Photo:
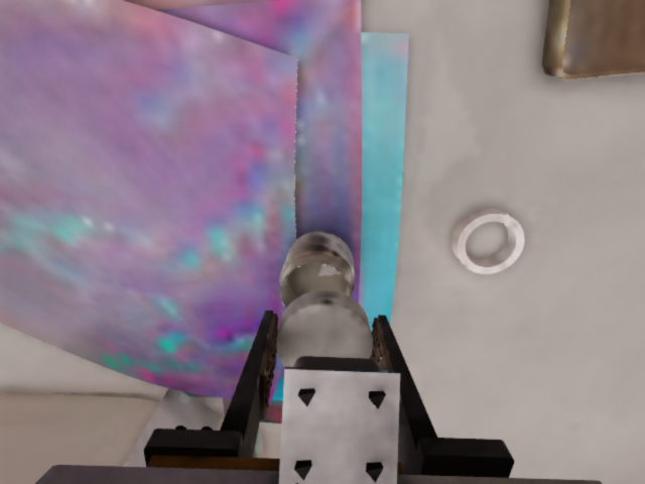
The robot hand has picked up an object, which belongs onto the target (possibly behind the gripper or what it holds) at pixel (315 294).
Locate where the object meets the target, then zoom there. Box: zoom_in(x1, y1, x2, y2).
zoom_in(230, 240, 420, 430)
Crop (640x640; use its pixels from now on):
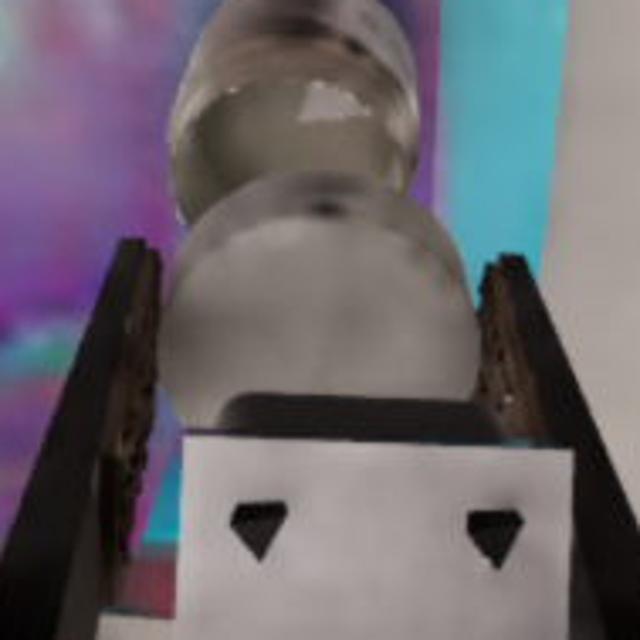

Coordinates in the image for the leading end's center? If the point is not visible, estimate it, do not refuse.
(317, 301)

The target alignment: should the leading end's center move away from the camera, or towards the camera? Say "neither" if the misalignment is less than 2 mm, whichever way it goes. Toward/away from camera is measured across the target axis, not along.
Towards

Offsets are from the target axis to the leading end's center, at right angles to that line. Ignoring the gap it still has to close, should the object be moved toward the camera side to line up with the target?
Yes

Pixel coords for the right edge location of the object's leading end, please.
(467, 313)

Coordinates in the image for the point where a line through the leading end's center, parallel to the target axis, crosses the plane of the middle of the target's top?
(325, 204)

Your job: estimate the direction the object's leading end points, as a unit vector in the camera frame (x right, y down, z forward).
[-0.01, -0.34, 0.94]

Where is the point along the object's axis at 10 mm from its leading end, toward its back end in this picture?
(318, 339)

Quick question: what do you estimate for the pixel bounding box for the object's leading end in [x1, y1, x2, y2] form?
[166, 166, 467, 425]

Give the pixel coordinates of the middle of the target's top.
(288, 184)

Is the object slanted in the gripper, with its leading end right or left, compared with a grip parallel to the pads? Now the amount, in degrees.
0°

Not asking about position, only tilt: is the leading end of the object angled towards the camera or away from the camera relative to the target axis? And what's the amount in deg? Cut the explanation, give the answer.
Away, 2°
